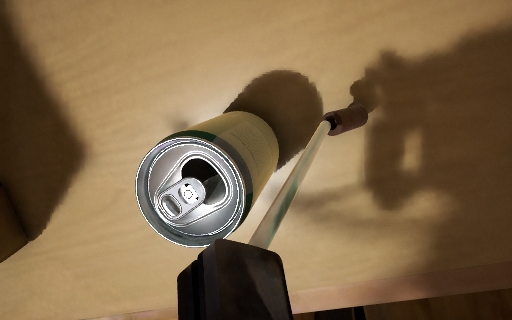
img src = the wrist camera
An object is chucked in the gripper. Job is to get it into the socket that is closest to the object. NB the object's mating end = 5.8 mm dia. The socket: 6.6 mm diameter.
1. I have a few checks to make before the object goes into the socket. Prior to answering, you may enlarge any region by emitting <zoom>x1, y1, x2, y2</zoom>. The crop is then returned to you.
<zoom>250, 80, 350, 180</zoom>
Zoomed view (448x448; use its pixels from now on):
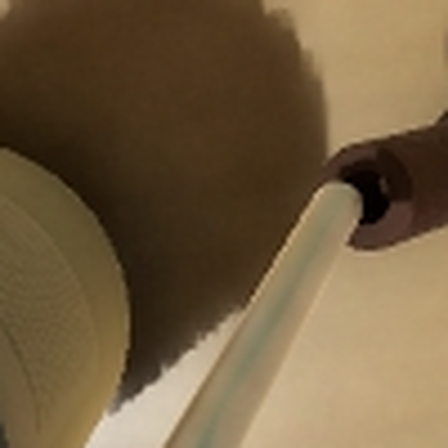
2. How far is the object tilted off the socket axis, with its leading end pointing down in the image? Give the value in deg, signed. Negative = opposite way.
-15
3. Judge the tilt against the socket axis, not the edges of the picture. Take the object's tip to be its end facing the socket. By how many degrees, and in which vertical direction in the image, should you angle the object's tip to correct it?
15° down
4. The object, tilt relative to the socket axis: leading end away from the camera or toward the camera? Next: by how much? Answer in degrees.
Away, 12°
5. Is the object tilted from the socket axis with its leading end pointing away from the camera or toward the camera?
Away
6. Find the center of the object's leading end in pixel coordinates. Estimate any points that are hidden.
[338, 205]
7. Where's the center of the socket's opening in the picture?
[364, 197]
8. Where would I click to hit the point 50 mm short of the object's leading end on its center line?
[236, 388]
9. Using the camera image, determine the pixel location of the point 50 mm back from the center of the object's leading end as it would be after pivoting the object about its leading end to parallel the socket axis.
[91, 277]
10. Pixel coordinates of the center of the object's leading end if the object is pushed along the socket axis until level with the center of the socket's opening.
[362, 198]
